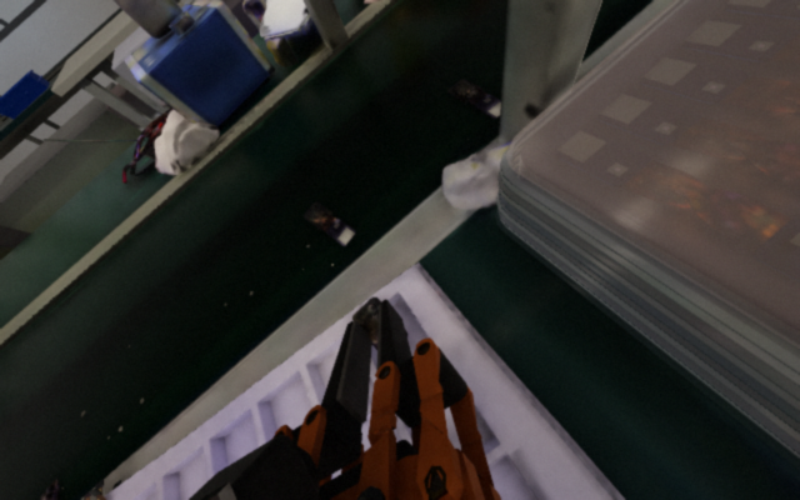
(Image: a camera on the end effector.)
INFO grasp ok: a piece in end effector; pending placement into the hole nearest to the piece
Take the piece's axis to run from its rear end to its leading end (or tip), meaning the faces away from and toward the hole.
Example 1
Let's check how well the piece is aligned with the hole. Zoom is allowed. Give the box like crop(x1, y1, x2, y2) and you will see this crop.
crop(310, 240, 530, 460)
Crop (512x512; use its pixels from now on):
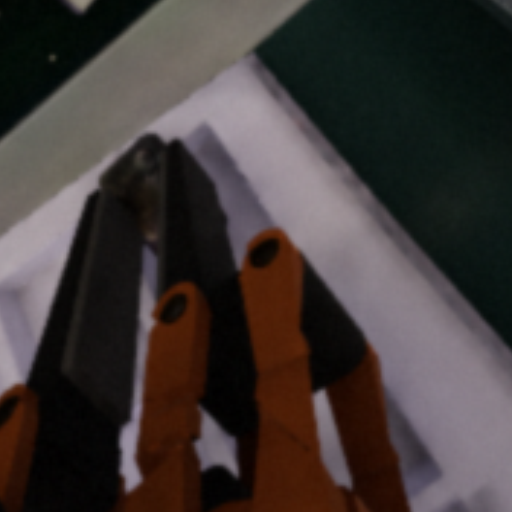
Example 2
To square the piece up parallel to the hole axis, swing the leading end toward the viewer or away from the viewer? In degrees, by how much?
toward, 13°
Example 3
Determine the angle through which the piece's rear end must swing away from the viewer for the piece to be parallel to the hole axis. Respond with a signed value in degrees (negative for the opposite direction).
13
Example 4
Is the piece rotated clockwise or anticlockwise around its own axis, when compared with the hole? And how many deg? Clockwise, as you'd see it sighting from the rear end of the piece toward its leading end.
anticlockwise, 4°
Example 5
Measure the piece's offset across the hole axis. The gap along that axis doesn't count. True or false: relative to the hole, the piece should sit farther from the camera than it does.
False
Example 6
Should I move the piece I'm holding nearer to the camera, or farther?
I should move it nearer.
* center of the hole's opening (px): (194, 227)
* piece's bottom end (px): (162, 200)
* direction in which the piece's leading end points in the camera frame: [0.16, 0.06, 0.99]
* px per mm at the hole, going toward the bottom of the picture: 3.2
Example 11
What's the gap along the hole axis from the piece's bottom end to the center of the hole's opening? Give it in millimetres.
Can't tell exactly at this size: roughly 11 to 31 mm. A closer look would settle it.
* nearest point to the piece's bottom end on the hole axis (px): (179, 225)
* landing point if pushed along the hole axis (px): (178, 203)
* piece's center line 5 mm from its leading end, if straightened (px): (156, 199)
